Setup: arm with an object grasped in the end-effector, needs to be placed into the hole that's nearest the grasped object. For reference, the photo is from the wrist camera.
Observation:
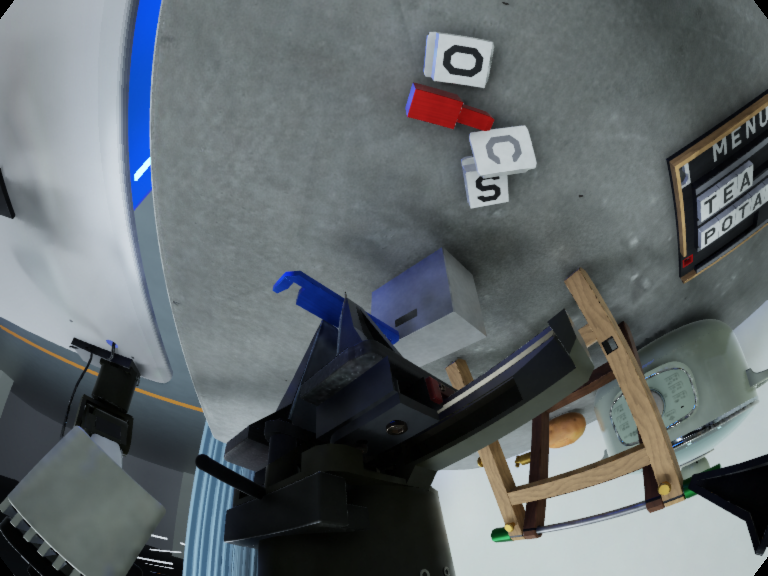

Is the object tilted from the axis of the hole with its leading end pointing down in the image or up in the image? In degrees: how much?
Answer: 0°

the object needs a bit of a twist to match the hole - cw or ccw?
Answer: cw

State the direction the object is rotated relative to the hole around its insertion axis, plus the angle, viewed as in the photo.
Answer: counterclockwise, 12°

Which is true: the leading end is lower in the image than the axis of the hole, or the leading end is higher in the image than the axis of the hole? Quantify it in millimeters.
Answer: 17 mm lower

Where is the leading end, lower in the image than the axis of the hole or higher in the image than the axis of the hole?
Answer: lower

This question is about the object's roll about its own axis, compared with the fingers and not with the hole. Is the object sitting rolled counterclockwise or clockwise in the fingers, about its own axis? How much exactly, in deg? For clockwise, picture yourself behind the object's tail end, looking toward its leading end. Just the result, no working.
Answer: 2° clockwise

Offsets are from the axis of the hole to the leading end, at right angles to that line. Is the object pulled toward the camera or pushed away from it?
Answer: pulled

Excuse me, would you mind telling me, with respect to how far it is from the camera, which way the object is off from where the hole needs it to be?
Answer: Too near the camera
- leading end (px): [392, 342]
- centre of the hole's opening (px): [405, 318]
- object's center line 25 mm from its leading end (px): [361, 325]
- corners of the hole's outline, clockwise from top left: [395, 320], [416, 308], [417, 315], [395, 327]
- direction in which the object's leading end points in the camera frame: [0.69, 0.48, 0.54]
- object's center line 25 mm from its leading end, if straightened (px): [361, 325]
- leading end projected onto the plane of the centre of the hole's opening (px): [395, 344]
